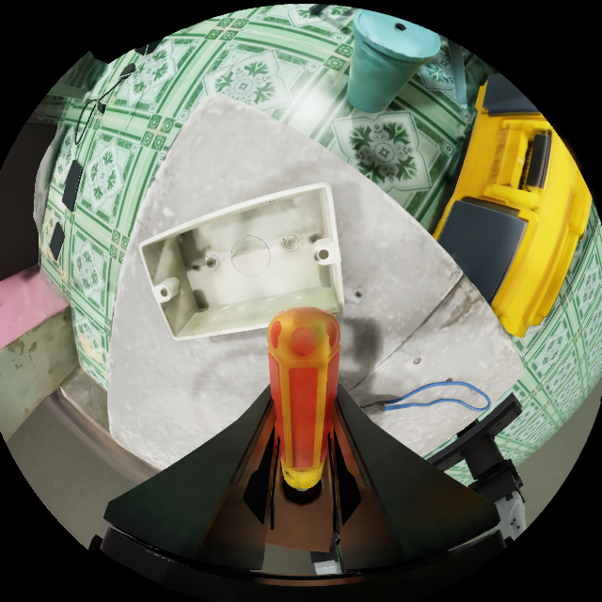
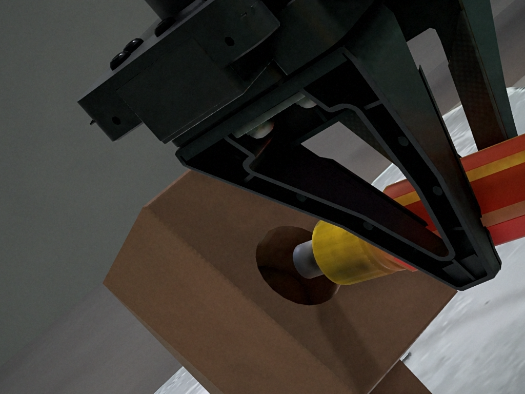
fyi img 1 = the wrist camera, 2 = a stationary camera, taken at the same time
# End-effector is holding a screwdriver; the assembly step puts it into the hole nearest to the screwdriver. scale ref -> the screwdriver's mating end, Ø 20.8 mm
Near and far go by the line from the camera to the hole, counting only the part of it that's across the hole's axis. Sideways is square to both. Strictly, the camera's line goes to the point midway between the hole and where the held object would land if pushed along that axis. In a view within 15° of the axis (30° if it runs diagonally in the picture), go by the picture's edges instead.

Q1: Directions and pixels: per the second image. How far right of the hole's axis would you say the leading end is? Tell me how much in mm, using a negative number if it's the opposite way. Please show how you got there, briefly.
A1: Leading end at (303,261), hole at (299,264)
Gap along the axis ≈ 2.8 mm
Pushed straight in, it lands at (300,267)
Its miss has a component of 2.1 px right
Scale that way ≈ 3.48 px/mm
Offset = 2.1 / 3.48 = 0.6 mm
Answer: 0.6
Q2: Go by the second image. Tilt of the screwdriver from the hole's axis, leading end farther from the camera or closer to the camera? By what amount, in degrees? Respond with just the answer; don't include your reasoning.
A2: 1° farther
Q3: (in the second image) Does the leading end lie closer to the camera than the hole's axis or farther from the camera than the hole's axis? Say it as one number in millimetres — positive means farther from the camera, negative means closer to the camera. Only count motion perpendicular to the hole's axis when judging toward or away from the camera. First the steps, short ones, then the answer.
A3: Leading end at (303,261), hole at (299,264)
Gap along the axis ≈ 2.8 mm
Pushed straight in, it lands at (300,267)
Its miss has a component of 1.2 px closer to the camera
Scale that way ≈ 2.64 px/mm
Offset = 1.2 / 2.64 = 0.5 mm
Answer: -0.5
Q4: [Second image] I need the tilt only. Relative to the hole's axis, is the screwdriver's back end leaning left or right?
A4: right
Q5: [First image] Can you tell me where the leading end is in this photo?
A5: (302,484)
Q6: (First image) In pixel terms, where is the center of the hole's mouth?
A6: (301,485)
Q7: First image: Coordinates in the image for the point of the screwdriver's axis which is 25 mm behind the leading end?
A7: (302,464)
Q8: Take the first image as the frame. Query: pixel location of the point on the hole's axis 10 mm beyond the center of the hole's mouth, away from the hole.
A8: (301,485)
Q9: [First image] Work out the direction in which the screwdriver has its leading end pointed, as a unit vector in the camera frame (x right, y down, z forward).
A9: [0.00, 0.96, 0.29]
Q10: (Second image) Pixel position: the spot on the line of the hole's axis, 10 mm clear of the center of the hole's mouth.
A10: (312,246)
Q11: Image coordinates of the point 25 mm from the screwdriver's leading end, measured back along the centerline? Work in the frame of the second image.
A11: (365,240)
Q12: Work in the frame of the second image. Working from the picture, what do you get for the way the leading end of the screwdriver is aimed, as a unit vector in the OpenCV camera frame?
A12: [-0.66, 0.27, 0.70]
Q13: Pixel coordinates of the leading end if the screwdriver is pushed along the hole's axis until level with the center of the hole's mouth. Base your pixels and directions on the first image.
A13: (302,484)
